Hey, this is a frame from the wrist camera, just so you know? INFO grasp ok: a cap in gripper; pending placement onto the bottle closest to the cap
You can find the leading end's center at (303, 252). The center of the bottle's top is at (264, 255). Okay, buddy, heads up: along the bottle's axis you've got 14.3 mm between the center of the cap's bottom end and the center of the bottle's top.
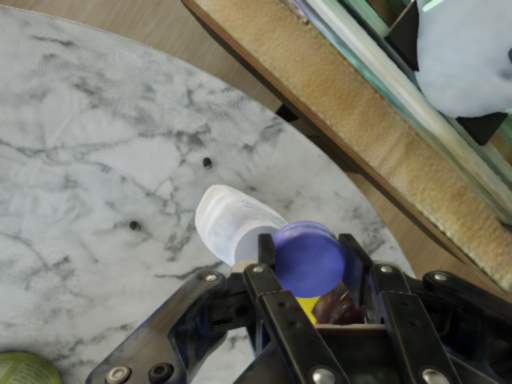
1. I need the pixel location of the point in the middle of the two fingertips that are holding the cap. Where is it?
(303, 248)
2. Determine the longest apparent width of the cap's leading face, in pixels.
72
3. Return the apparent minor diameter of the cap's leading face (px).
61
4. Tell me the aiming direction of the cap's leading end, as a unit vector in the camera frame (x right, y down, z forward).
[-0.01, -0.38, 0.93]
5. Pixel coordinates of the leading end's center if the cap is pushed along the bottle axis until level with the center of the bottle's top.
(294, 244)
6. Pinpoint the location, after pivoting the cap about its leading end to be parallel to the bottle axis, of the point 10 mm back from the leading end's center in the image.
(310, 258)
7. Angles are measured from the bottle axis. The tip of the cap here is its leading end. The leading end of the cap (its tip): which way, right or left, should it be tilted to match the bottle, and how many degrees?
Left, 11.4°
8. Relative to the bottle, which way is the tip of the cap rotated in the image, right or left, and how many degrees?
Right, 11.4 degrees
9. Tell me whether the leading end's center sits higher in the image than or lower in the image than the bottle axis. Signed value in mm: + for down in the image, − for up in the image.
-5.1
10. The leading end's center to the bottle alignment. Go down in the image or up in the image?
down
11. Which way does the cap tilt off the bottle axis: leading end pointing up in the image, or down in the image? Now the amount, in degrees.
15.0° up
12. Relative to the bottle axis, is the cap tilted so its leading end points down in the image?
no
